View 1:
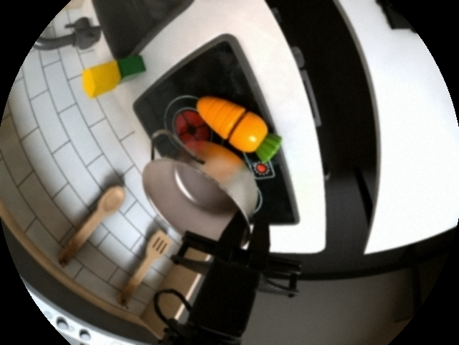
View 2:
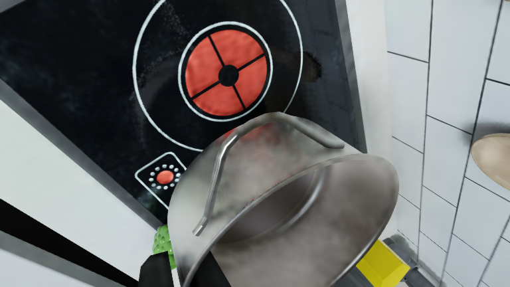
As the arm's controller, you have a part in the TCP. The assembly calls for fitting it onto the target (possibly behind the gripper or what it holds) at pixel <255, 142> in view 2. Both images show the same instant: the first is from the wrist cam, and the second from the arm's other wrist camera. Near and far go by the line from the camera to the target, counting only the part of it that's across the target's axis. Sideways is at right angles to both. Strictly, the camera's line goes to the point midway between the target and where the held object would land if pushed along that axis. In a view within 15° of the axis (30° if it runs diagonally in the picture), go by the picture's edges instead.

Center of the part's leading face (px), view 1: [213, 182]
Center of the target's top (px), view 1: [213, 164]
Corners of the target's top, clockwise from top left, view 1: [134, 107], [226, 38], [295, 223], [209, 221]
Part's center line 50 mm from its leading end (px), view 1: [189, 213]
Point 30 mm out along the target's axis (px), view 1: [203, 177]
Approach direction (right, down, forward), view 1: [0.36, -0.60, 0.71]
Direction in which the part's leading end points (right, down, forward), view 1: [0.38, -0.55, 0.74]
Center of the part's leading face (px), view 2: [255, 189]
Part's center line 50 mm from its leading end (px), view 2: [301, 255]
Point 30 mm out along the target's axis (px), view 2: [275, 164]
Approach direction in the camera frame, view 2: [-0.44, -0.48, 0.76]
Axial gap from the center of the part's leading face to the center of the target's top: 40.2 mm
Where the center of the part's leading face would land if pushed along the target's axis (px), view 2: [230, 156]
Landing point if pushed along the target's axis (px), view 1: [226, 163]
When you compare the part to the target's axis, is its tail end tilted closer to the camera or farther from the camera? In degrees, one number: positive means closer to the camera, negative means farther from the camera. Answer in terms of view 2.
-4
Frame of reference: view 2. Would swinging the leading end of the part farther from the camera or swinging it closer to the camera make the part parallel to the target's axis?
Farther
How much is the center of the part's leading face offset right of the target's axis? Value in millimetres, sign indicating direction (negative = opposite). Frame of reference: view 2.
-20.4
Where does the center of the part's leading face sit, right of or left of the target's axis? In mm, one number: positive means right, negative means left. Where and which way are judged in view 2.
-20.4
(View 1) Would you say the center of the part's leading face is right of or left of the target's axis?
Right
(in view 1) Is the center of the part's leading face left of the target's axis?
No
